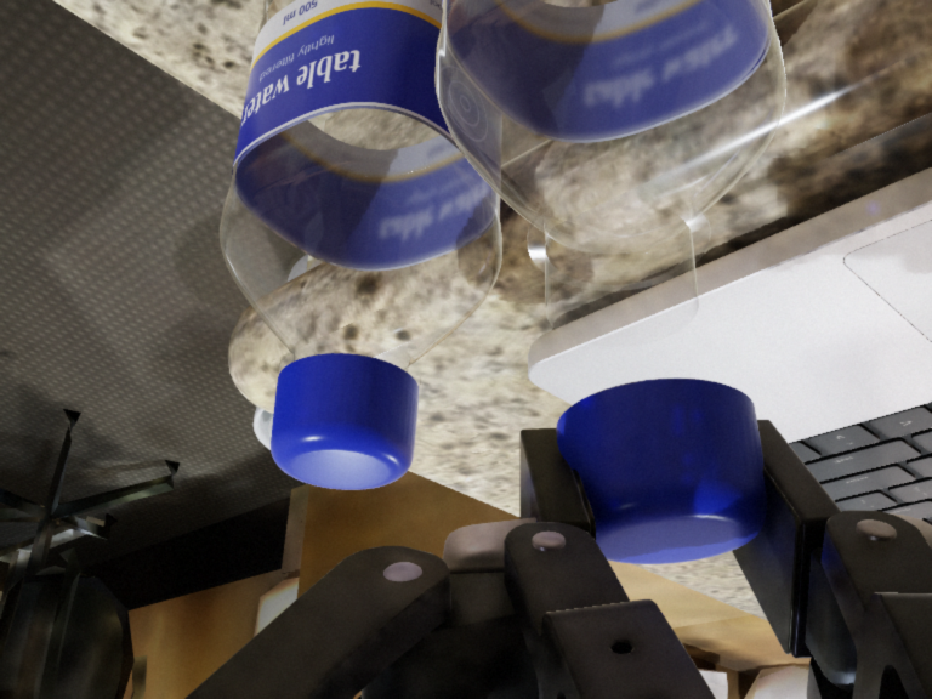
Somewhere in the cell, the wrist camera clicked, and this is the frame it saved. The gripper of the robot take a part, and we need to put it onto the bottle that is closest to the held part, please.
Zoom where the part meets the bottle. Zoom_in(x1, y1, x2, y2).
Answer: zoom_in(480, 220, 880, 620)
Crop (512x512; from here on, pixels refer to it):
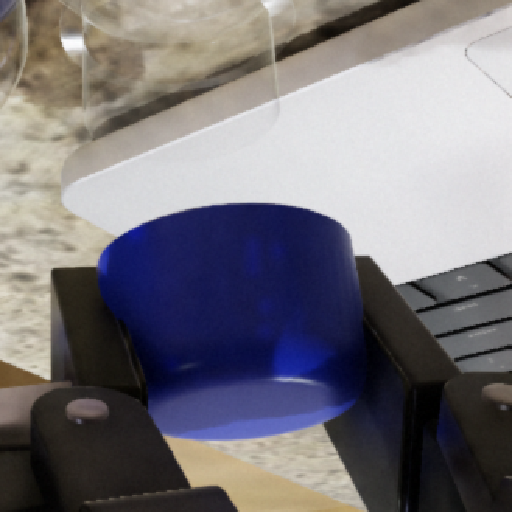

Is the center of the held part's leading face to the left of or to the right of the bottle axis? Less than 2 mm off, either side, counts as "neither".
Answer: Right

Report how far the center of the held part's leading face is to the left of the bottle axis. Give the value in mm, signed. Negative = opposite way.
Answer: -4.2
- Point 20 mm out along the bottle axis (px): [188, 254]

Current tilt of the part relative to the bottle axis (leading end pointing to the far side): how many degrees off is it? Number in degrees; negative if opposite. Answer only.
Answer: -1

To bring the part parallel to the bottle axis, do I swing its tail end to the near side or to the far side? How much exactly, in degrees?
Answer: Near side, 1 degree
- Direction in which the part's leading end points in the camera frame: [-0.03, -0.88, 0.47]
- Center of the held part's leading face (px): [222, 256]
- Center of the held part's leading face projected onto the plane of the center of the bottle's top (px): [213, 121]
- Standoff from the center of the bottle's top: 19.7 mm
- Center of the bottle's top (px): [180, 115]

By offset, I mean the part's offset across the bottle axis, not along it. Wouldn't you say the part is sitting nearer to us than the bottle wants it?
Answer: No

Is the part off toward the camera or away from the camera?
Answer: away from the camera

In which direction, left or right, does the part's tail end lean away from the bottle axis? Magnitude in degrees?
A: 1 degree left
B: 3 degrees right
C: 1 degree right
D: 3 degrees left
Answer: B

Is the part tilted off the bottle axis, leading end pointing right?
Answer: No
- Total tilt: 3 degrees
